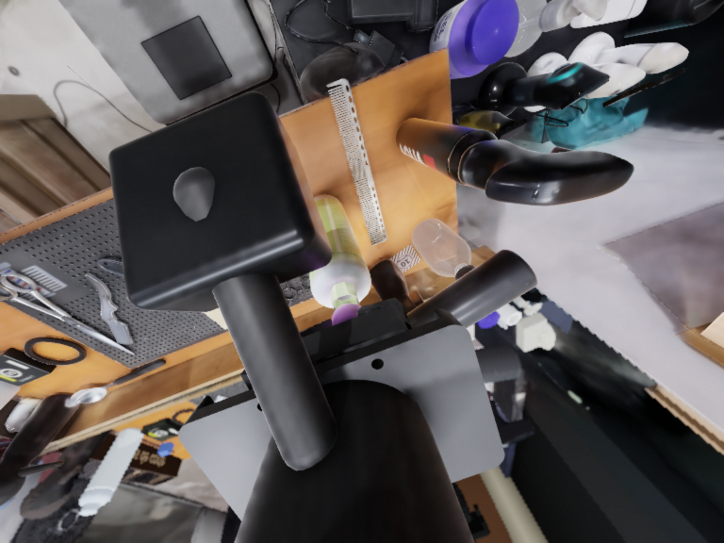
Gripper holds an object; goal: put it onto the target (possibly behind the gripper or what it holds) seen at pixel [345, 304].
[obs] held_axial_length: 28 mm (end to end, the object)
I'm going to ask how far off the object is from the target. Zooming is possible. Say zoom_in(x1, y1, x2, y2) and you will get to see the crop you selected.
zoom_in(290, 250, 390, 350)
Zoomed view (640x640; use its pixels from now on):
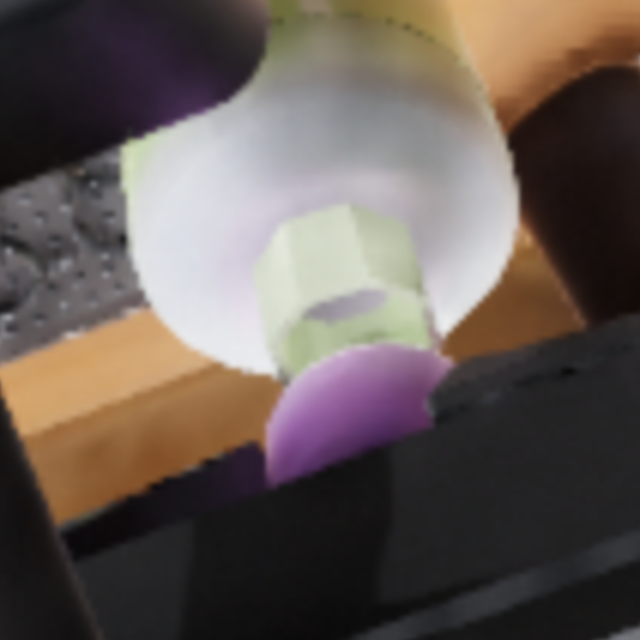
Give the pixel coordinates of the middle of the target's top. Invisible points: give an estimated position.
[356, 347]
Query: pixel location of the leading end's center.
[376, 428]
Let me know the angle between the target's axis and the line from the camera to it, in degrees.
44.8°
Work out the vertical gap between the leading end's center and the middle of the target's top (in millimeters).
6 mm
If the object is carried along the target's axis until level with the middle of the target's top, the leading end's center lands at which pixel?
[368, 394]
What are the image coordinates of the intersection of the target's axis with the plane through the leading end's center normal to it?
[363, 380]
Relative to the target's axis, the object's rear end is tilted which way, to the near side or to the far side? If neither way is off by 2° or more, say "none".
Near side
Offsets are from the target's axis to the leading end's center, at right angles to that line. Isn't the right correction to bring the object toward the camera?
Yes
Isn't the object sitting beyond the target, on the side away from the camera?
Yes
